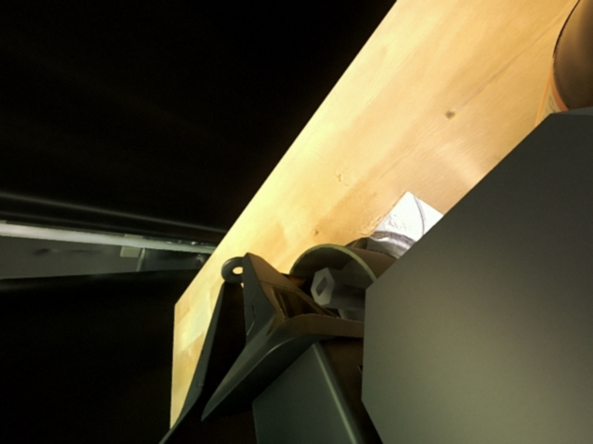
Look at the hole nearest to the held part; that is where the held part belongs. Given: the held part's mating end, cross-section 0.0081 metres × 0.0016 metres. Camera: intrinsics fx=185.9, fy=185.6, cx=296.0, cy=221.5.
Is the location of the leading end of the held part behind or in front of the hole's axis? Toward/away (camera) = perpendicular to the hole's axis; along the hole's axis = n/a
Behind
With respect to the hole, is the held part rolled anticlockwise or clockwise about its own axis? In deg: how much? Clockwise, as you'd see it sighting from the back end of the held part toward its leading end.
Can't tell exactly from this view: somewhere between 7° clockwise and 27° anticlockwise. A closer look or another angle would help.
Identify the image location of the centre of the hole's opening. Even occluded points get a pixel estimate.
(321, 286)
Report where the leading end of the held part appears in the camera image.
(303, 282)
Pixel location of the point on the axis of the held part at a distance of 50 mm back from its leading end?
(231, 269)
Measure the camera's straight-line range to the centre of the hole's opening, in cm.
14.1 cm
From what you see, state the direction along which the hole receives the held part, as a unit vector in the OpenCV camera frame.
[0.86, 0.29, 0.41]
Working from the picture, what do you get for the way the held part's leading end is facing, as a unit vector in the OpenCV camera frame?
[0.85, 0.29, 0.43]
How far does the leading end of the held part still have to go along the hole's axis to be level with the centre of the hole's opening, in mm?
13 mm
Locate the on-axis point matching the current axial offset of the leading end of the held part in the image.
(305, 283)
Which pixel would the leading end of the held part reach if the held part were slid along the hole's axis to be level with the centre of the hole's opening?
(319, 285)
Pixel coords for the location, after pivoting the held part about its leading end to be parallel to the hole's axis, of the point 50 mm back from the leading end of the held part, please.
(231, 269)
